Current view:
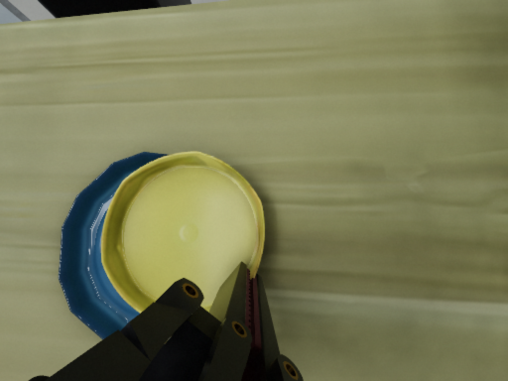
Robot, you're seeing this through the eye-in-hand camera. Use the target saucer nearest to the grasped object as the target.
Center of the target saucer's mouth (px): (146, 244)
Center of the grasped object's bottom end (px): (189, 232)
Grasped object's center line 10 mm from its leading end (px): (184, 232)
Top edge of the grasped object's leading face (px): (191, 164)
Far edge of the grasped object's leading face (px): (122, 234)
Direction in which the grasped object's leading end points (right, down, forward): [0.10, 0.18, 0.98]
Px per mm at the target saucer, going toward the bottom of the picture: 1.4
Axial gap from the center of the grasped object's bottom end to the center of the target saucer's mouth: 0.6 mm
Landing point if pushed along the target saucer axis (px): (189, 232)
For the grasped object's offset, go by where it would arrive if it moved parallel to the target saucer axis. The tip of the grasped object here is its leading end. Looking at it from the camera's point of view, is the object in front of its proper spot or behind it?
front
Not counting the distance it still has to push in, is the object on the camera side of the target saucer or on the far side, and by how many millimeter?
On the camera side, 31.6 mm.
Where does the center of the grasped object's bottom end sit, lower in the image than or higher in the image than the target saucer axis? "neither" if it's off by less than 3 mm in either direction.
Higher
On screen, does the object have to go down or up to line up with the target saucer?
Down
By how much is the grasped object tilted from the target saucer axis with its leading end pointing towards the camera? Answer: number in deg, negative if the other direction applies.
0
